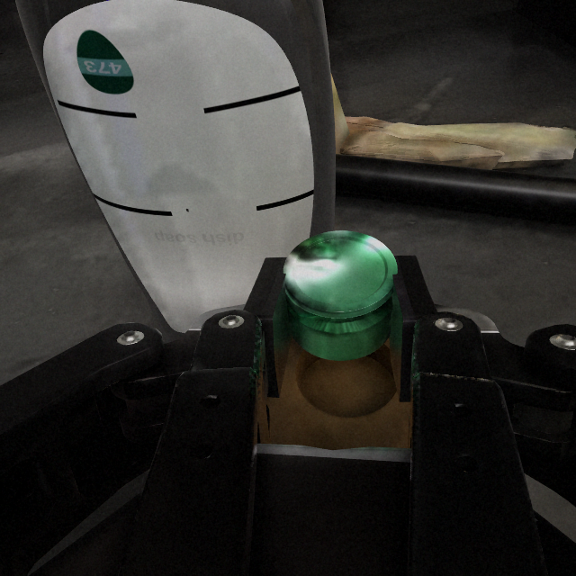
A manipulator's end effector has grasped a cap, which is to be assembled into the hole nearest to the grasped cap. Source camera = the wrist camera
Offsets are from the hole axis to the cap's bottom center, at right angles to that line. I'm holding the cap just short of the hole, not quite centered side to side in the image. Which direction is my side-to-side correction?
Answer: Rightward.
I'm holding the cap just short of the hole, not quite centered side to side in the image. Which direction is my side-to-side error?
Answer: Leftward.
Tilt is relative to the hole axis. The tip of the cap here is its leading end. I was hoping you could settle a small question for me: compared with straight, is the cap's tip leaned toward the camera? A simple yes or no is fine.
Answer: No
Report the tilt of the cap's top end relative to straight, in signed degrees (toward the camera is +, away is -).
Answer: +3°
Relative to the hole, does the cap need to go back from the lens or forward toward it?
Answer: Forward toward the lens, 2 mm.
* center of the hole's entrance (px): (347, 370)
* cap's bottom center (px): (340, 316)
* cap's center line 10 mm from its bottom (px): (339, 293)
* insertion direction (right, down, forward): [0.09, 0.71, 0.70]
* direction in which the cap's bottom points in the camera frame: [0.10, 0.67, 0.74]
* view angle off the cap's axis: 39°
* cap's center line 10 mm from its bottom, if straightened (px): (339, 292)
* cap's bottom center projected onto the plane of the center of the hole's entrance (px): (341, 365)
